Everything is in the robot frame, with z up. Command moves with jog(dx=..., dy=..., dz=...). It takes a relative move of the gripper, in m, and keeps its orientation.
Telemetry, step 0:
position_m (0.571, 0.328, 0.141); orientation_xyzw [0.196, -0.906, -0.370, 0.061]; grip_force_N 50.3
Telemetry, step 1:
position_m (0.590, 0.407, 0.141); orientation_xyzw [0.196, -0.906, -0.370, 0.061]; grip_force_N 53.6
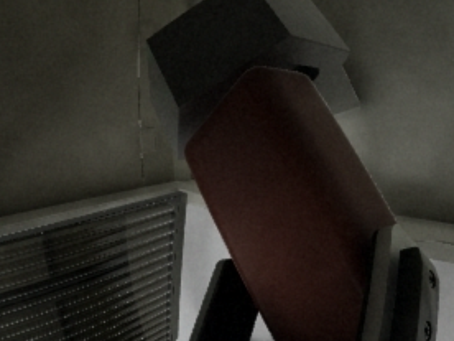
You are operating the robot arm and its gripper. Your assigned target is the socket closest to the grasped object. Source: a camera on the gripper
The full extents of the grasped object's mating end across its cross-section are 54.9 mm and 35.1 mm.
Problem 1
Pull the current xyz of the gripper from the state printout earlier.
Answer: (0.590, 0.407, 0.141)
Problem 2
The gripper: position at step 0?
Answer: (0.571, 0.328, 0.141)
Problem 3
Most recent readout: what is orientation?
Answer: [0.196, -0.906, -0.370, 0.061]
